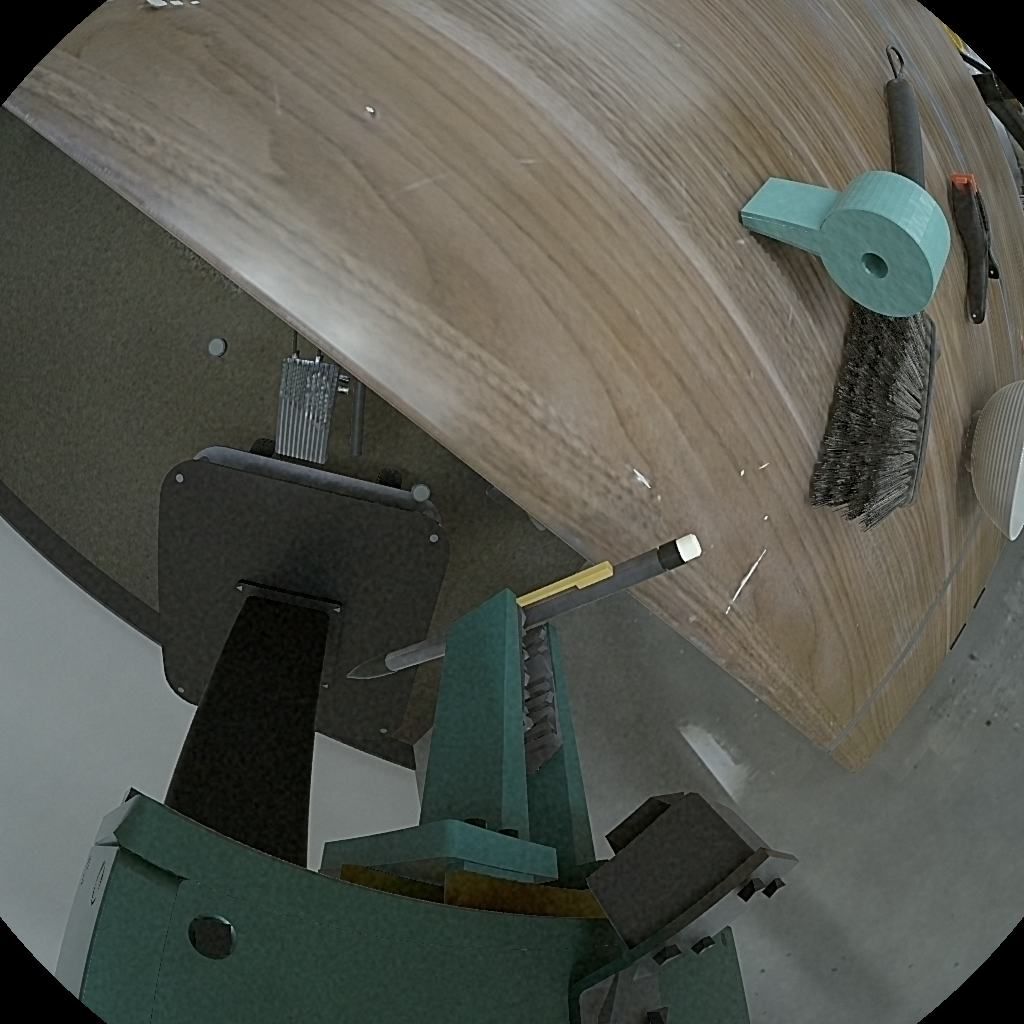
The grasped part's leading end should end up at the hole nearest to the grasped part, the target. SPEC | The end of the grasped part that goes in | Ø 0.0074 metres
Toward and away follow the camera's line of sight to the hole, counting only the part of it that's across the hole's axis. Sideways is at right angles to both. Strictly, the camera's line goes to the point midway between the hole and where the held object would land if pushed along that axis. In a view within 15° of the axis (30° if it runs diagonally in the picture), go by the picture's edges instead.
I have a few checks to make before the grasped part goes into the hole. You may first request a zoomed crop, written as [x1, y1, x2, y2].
[434, 160, 1024, 750]
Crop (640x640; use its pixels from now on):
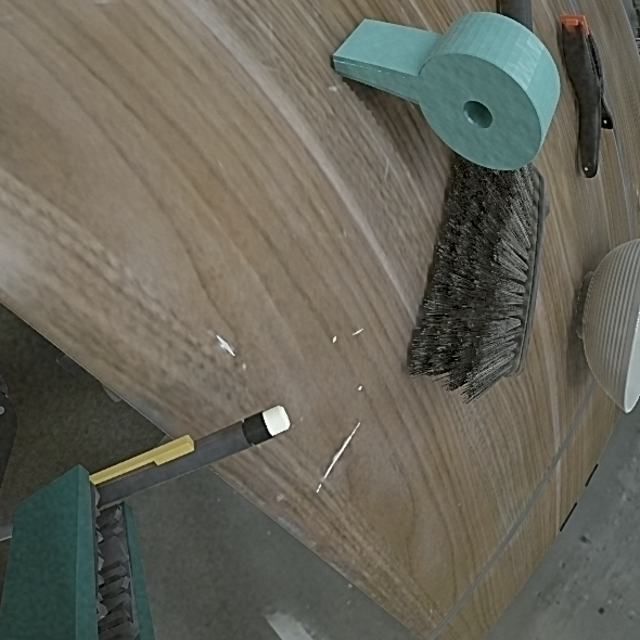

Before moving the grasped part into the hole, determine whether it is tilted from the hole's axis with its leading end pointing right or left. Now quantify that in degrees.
27 degrees right

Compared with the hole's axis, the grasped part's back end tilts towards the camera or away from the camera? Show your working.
If it were straight, the grasped part would be seen about 83° from end-on
It's seen about 97° from end-on
Its back end leans 97 - 83 = 14° away from the camera, so its leading end points towards the camera
Answer: away

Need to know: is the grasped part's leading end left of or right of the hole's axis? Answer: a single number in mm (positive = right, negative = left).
1.9

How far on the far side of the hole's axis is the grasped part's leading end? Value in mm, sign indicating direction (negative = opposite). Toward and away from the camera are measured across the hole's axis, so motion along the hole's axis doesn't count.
2.1

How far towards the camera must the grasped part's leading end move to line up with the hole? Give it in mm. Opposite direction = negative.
2.1
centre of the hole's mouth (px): (477, 114)
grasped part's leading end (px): (286, 415)
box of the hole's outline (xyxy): [463, 100, 492, 128]
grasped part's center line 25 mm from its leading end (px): (197, 454)
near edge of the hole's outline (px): (483, 104)
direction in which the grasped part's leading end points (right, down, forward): [0.79, -0.42, -0.44]
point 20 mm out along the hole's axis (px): (457, 150)
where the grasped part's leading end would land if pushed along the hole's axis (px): (480, 122)
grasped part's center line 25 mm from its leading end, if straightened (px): (220, 493)
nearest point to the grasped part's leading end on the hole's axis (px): (280, 410)
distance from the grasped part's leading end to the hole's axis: 2.9 mm
